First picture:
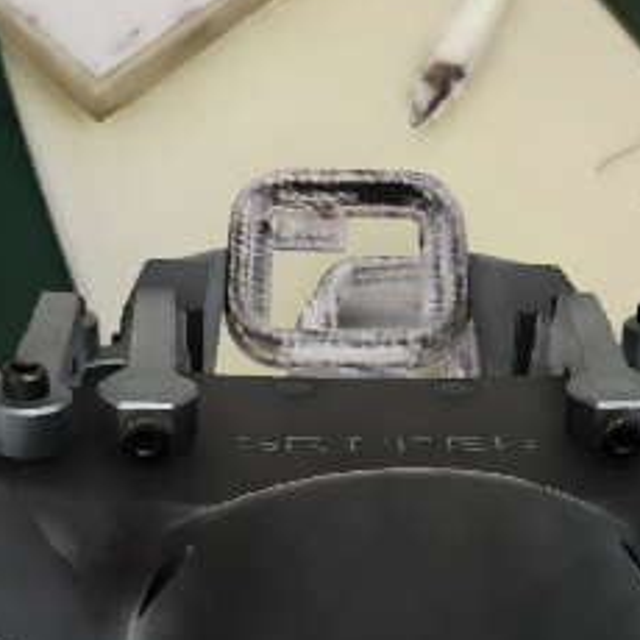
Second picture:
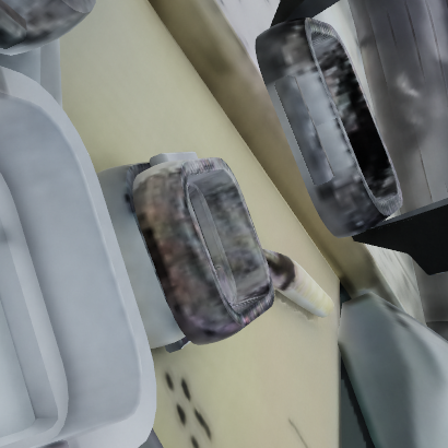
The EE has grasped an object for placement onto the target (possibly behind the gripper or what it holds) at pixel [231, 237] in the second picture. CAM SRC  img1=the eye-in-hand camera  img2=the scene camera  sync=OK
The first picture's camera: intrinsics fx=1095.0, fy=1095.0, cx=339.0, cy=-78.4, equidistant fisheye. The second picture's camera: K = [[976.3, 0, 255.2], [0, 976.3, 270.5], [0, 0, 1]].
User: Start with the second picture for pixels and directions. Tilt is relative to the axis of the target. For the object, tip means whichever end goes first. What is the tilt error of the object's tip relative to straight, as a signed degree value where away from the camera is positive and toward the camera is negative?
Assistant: +4°

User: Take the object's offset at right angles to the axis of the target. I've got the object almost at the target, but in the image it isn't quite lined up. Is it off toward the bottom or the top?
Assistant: top

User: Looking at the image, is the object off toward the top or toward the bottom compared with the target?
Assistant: It's off toward the top of the image.

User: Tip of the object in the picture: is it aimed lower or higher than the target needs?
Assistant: lower

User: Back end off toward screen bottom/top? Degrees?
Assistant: Toward screen top, 2°

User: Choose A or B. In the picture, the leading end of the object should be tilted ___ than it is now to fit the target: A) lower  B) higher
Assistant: B
